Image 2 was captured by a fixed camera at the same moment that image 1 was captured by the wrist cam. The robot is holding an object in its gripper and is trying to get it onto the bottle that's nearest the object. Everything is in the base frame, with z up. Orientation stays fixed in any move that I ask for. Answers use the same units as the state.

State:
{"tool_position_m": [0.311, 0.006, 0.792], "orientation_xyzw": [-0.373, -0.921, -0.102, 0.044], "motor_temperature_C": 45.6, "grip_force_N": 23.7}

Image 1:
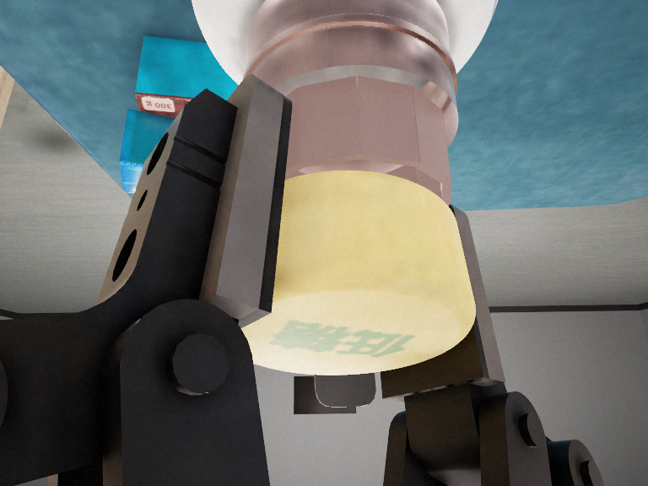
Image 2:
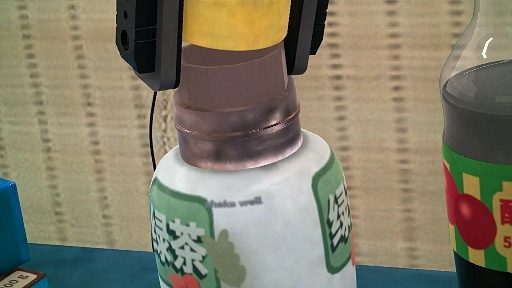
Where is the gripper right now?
[0.311, 0.006, 0.792]
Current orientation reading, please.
[-0.373, -0.921, -0.102, 0.044]
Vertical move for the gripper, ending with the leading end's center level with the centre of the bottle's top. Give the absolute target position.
[0.311, 0.006, 0.785]
